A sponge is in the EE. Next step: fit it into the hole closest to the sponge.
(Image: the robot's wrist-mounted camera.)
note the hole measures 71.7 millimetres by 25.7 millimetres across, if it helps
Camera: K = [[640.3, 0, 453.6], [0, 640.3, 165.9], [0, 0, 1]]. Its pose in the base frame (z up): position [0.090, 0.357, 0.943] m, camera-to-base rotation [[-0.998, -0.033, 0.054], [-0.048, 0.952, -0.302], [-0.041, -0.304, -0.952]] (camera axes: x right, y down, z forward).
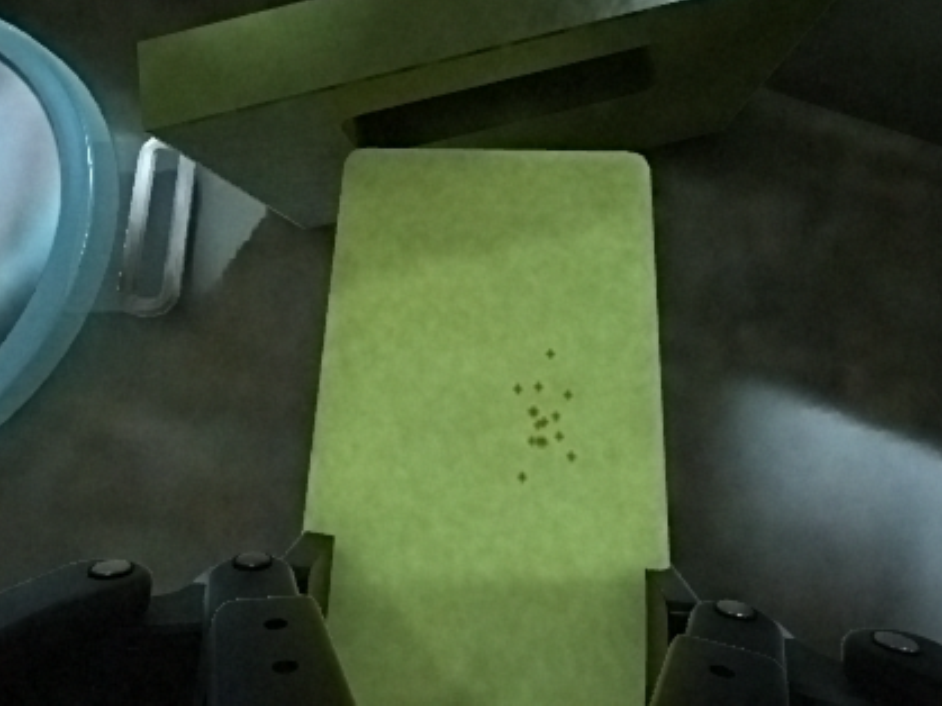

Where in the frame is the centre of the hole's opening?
x=507, y=103
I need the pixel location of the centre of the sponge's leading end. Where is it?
x=495, y=160
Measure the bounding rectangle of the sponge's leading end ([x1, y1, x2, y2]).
[347, 143, 646, 175]
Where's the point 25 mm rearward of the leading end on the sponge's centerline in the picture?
x=491, y=266
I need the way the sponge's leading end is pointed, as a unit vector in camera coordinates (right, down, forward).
[0.05, -0.95, 0.32]
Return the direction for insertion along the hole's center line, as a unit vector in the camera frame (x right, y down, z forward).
[-0.21, -0.93, 0.31]
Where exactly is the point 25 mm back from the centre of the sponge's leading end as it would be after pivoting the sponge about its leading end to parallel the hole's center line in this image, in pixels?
x=521, y=264
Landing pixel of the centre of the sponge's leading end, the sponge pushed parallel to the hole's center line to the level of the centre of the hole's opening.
x=486, y=127
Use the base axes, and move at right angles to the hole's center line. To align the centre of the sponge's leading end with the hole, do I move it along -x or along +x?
-x
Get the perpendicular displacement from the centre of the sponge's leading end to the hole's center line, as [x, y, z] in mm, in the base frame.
[-4.4, -1.2, 11.8]
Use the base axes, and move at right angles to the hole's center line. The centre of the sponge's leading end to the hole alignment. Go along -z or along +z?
+z
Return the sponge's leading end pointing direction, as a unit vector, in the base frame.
[0.00, -1.00, -0.02]
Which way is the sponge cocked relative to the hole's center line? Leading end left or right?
Right
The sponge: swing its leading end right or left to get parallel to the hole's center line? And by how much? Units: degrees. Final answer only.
Left, 15°
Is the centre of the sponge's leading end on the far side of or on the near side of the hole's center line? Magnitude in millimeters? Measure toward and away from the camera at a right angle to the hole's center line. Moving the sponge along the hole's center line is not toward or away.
Far side, 11.2 mm
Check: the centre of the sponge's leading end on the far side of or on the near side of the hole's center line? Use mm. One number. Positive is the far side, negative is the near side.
11.2
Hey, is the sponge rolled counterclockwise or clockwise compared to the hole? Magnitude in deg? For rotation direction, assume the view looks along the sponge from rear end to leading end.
0°
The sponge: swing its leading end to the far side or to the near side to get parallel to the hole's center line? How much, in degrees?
Near side, 3°
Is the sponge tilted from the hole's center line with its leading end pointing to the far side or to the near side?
Far side
